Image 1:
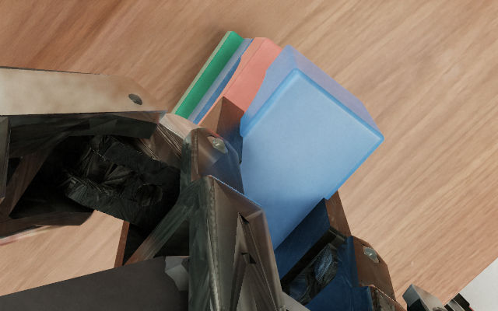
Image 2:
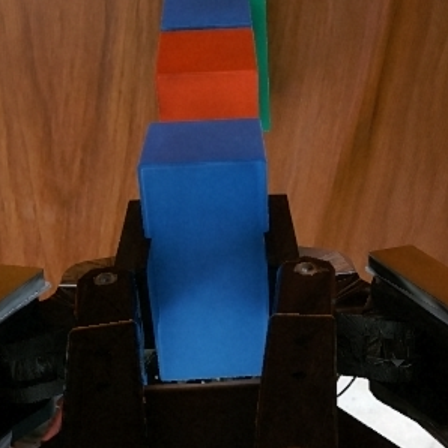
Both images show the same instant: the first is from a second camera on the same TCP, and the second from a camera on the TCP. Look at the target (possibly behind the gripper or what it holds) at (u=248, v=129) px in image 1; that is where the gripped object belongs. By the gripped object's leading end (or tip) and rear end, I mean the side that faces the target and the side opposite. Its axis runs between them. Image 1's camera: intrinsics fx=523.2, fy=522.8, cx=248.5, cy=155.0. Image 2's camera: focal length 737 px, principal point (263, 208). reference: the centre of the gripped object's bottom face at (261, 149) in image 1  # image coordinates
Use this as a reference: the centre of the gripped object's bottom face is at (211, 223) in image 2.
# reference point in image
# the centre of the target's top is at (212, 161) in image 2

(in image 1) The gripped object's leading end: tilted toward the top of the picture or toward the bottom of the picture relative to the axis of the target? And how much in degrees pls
10° up
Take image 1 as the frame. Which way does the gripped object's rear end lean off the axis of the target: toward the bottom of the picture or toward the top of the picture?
down
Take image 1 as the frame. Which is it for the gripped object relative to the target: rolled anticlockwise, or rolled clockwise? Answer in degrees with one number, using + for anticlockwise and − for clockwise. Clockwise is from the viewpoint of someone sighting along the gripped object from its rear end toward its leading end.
0
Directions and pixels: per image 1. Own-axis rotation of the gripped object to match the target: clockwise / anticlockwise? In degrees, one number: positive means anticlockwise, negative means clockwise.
0
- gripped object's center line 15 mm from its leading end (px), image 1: (261, 169)
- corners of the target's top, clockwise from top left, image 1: (266, 35), (331, 86), (231, 217), (165, 173)
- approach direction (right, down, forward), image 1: [-0.12, -0.23, 0.97]
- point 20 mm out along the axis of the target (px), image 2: (213, 201)
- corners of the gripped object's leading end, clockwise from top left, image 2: (147, 121), (260, 116), (266, 311), (167, 317)
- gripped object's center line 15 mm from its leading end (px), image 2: (210, 249)
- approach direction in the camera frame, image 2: [-0.06, -0.62, 0.78]
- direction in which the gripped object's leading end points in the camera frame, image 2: [-0.06, -0.44, 0.90]
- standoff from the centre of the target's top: 29.9 mm
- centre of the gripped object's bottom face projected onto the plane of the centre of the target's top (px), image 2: (210, 160)
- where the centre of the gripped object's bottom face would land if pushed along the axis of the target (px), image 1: (249, 131)
